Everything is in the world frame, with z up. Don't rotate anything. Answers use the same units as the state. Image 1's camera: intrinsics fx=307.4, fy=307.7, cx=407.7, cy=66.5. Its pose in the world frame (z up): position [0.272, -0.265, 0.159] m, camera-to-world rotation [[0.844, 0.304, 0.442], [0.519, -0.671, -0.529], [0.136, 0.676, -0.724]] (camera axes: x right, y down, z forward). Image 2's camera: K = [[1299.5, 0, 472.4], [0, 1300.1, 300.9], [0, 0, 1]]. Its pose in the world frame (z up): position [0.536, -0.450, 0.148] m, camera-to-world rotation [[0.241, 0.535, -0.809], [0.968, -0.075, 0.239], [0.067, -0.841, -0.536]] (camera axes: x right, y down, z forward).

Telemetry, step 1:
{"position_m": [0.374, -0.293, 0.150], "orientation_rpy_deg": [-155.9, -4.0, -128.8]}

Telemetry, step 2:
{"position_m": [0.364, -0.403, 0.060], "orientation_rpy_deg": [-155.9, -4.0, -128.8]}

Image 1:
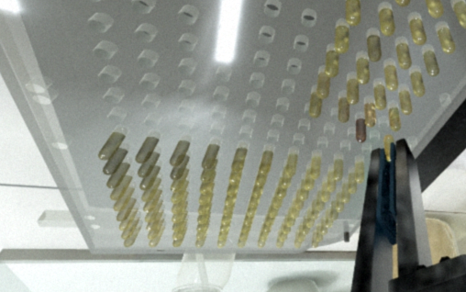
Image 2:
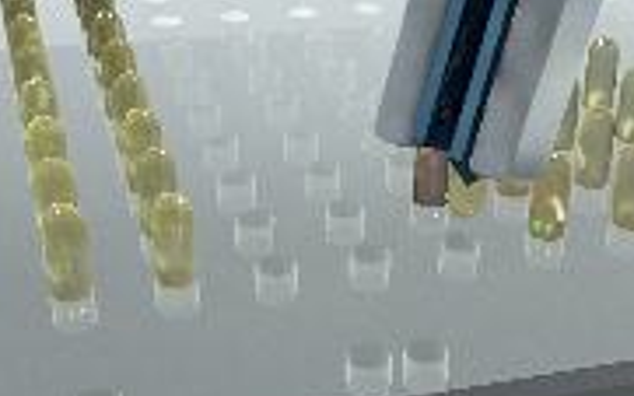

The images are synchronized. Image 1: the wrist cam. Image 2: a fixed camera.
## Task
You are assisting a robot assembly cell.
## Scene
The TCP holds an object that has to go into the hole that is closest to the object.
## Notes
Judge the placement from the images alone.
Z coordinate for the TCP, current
0.060

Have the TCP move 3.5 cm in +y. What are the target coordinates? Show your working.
Now at [0.364, -0.403, 0.060]
Move by [0.000, 0.035, 0.000]
x: 0.364 + 0.000 = 0.364
y: -0.403 + 0.035 = -0.368
z: 0.060 + 0.000 = 0.060
=> [0.364, -0.368, 0.060]

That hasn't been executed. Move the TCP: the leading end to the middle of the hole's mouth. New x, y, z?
[0.361, -0.402, 0.054]
